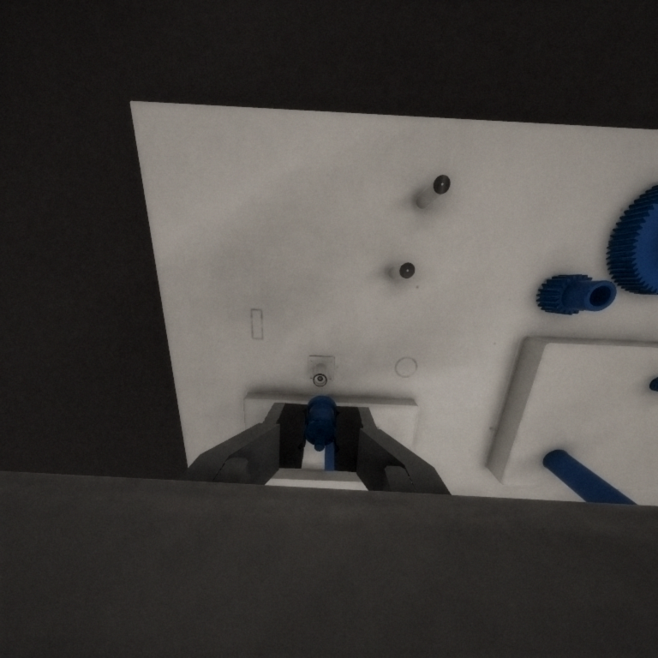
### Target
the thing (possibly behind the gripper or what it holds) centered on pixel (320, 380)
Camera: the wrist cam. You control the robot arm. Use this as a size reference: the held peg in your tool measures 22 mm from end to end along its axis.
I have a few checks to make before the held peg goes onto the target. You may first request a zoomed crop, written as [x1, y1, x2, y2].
[270, 340, 390, 460]
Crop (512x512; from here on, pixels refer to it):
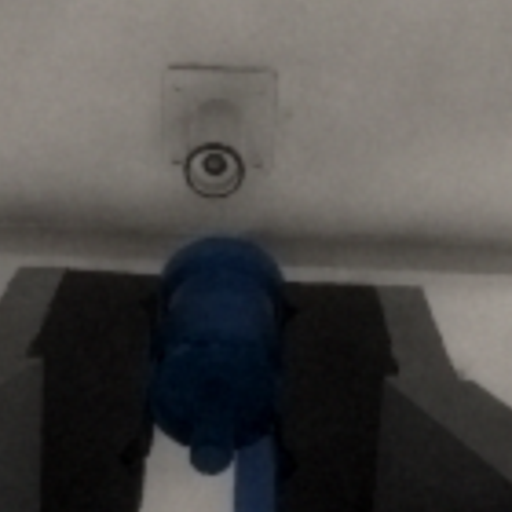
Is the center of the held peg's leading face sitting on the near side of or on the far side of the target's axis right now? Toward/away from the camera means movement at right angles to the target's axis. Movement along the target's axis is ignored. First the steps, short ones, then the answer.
Leading end at (222, 292), target at (213, 172)
Gap along the axis ≈ 22.6 mm
Pushed straight on, it lands at (228, 187)
Its miss has a component of 14.5 px to the far side
Scale that way ≈ 6.57 px/mm
Offset = 14.5 / 6.57 = 2.2 mm
=> Far side
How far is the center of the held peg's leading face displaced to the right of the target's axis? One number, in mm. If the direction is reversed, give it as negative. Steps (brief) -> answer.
Leading end at (222, 292), target at (213, 172)
Gap along the axis ≈ 22.6 mm
Pushed straight on, it lands at (228, 187)
Its miss has a component of 15.5 px right
Scale that way ≈ 7.24 px/mm
Offset = 15.5 / 7.24 = 2.1 mm
=> 2.1
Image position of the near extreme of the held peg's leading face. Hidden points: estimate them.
(226, 233)
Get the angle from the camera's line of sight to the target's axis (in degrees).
29
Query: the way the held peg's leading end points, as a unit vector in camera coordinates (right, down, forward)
[0.01, -0.23, 0.97]
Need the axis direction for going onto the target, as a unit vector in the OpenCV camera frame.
[0.00, -0.23, 0.97]
